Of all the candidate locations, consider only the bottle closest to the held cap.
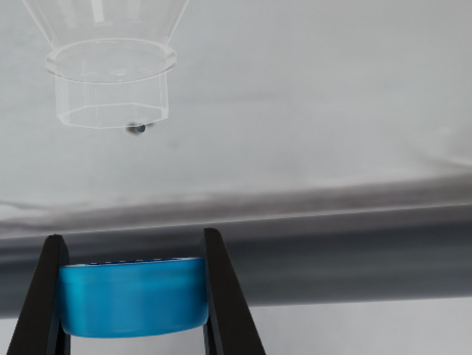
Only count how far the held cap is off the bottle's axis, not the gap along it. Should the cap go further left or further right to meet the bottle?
left
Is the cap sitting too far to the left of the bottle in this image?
No
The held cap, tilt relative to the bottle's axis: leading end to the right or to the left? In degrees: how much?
0 degrees
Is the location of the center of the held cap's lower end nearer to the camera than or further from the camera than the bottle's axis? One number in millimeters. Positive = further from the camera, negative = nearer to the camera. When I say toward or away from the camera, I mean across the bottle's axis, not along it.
-2.8
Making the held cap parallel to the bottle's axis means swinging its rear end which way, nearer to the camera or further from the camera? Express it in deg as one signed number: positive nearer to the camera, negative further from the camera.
-1
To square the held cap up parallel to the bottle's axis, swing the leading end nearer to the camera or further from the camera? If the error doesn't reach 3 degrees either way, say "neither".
neither
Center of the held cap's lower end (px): (132, 261)
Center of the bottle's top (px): (114, 116)
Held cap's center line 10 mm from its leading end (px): (134, 307)
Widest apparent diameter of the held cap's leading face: 148 px
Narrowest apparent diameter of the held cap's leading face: 3 px
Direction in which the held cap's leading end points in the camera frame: [-0.06, -0.99, 0.13]
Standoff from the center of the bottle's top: 33.7 mm
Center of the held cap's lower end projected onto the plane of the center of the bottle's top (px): (123, 113)
